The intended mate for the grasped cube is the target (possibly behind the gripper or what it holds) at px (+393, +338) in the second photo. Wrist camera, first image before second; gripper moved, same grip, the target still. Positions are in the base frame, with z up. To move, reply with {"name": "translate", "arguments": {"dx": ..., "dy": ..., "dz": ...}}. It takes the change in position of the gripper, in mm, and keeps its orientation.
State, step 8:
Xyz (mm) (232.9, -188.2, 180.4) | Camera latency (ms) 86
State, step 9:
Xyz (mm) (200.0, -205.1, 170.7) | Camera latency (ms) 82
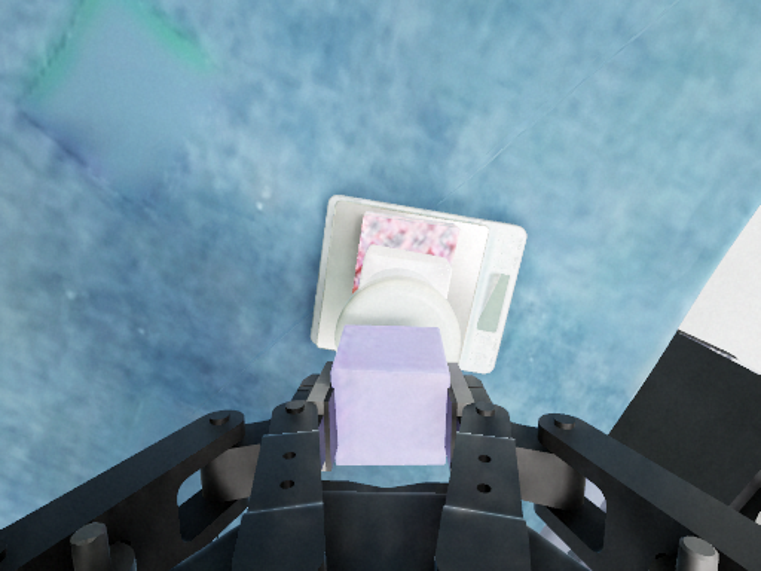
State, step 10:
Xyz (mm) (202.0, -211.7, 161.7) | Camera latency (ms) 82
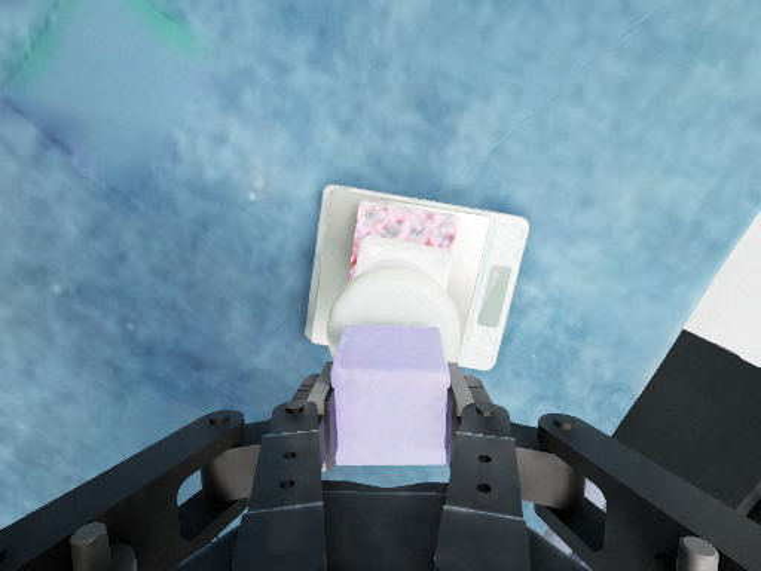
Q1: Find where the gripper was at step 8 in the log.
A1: (232.9, -188.2, 180.4)

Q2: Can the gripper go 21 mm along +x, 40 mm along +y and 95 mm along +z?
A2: {"name": "translate", "arguments": {"dx": 21.0, "dy": 40.0, "dz": 95.0}}

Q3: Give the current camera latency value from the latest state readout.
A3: 82 ms
